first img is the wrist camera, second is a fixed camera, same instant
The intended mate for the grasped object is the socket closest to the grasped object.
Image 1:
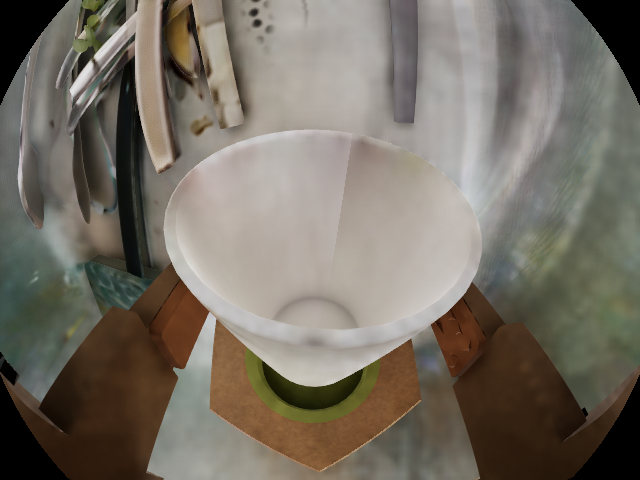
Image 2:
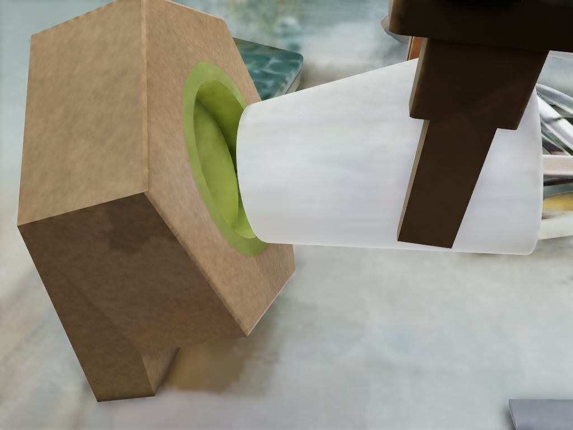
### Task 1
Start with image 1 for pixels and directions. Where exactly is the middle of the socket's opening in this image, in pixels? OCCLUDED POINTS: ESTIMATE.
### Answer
(312, 356)
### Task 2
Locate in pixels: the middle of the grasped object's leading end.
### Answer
(313, 338)
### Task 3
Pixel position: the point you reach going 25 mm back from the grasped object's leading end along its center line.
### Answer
(316, 312)
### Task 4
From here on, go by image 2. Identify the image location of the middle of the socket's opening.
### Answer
(235, 159)
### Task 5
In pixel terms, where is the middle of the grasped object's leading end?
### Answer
(260, 174)
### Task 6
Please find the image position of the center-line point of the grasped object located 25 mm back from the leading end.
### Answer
(338, 165)
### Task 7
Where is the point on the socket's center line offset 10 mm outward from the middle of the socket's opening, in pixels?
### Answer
(264, 151)
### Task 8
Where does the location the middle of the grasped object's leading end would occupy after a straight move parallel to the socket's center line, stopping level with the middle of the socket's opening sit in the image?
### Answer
(244, 178)
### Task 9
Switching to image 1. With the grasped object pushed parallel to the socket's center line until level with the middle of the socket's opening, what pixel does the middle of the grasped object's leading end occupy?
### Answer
(314, 341)
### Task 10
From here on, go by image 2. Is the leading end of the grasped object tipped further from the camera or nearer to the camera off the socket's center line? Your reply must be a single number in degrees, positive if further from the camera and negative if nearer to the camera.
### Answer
-2
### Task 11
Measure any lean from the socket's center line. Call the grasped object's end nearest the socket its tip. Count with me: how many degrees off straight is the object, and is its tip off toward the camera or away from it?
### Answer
2 degrees, toward the camera.
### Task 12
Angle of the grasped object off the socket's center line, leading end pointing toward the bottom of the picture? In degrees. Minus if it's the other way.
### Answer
-8
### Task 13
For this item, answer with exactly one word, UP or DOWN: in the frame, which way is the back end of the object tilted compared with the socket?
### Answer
DOWN
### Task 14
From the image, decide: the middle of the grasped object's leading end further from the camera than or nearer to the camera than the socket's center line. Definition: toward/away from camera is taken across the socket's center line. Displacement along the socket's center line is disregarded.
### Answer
further
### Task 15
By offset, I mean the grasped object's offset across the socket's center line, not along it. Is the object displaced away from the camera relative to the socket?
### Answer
Yes
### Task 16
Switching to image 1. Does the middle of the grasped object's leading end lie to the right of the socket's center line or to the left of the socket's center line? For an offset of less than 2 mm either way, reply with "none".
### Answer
none
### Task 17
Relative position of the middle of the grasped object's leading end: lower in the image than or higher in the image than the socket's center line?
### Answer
higher
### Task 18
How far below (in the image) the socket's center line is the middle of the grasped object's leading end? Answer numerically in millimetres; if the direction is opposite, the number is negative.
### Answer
-7.1
